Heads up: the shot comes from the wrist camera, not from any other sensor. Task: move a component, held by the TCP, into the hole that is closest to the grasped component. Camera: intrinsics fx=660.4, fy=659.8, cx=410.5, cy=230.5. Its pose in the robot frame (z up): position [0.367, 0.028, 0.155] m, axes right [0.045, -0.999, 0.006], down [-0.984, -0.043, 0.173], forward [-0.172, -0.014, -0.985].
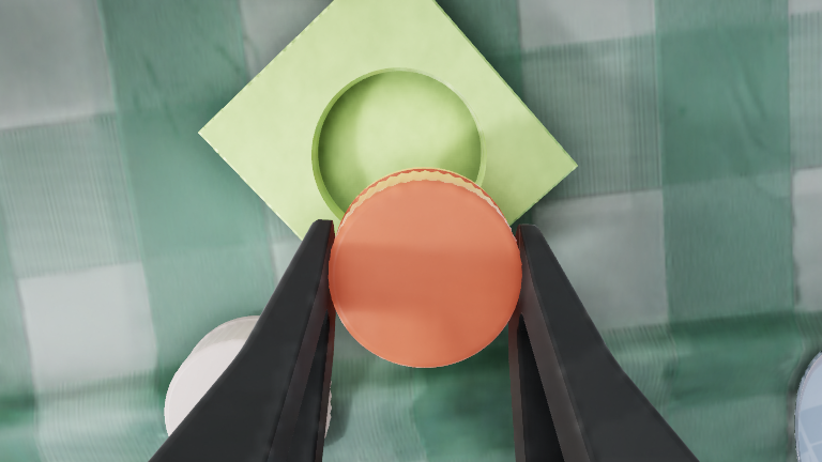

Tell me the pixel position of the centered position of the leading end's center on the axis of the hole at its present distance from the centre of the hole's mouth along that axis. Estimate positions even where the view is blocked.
[398, 161]
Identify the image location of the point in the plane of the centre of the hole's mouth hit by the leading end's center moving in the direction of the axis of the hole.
[422, 244]
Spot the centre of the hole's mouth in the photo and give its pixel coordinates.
[399, 157]
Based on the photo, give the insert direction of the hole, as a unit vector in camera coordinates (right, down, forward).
[-0.01, -0.17, 0.98]
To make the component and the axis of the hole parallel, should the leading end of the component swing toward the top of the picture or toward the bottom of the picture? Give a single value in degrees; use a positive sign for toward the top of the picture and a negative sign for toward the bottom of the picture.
-1
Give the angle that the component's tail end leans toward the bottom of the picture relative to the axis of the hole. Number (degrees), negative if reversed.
1
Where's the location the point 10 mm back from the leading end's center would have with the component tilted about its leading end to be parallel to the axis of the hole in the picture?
[424, 267]
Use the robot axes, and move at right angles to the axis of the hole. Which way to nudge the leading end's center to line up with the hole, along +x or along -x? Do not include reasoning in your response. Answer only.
+x
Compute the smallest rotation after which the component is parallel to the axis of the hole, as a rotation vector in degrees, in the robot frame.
[0, 1, 0]
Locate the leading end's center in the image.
[423, 255]
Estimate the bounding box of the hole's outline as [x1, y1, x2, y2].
[311, 67, 486, 243]
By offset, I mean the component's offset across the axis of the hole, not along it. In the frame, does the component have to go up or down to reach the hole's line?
It has to go up in the frame.
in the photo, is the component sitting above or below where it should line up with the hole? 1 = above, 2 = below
2
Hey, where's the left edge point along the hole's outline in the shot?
[311, 157]
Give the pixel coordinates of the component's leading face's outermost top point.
[423, 166]
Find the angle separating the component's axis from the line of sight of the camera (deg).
13
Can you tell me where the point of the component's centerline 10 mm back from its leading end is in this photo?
[424, 268]
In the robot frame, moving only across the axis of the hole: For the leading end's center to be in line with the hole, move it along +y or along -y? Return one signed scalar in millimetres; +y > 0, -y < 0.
5.4
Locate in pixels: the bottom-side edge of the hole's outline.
[399, 243]
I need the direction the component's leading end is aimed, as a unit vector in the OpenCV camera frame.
[0.00, -0.19, 0.98]
